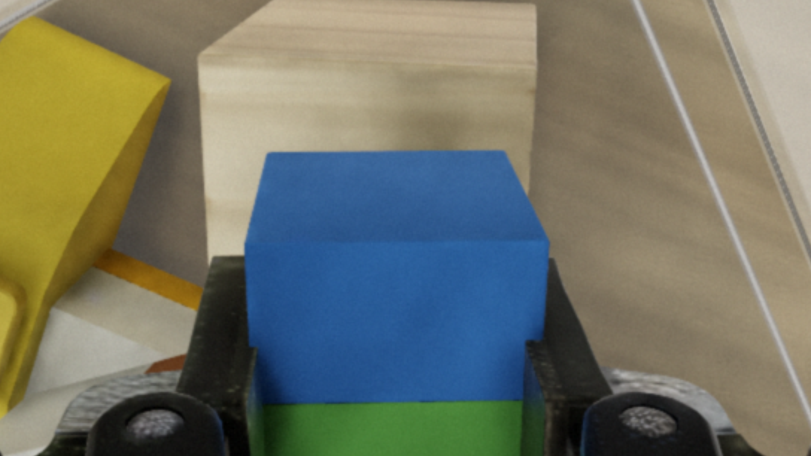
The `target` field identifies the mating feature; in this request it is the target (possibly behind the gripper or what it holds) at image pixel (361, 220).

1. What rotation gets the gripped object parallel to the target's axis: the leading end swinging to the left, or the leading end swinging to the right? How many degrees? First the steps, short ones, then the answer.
Leading end at x=385, y=287
30 mm back along its center line: x=395, y=400
If it were straight, that would be at x=349, y=402
The difference has a component of 41.8 px to the right
At about 8.84 px/mm, that's 41.8 / 8.84 = 4.7 mm
Its tail end leans asin(4.7 / 30) = 9° that way, so its leading end points to the left
Answer: Right, 9°
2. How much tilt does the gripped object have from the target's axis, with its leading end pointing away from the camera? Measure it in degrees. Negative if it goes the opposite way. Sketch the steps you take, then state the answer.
Leading end at x=385, y=287
30 mm back along its center line: x=395, y=400
If it were straight, that would be at x=349, y=402
The difference has a component of 16.0 px nearer to the camera
At about 7.49 px/mm, that's 16.0 / 7.49 = 2.1 mm
Its tail end leans asin(2.1 / 30) = 4° that way, so its leading end points further from the camera
Answer: +4
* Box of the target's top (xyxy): [194, 52, 539, 375]
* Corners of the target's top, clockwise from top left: x=194, y=52, x=539, y=68, x=516, y=375, x=210, y=349
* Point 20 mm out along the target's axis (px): x=338, y=275
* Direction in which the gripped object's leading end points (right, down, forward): [-0.03, -0.35, 0.94]
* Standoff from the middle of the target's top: 16.7 mm
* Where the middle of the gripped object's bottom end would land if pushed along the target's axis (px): x=400, y=240
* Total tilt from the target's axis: 10°
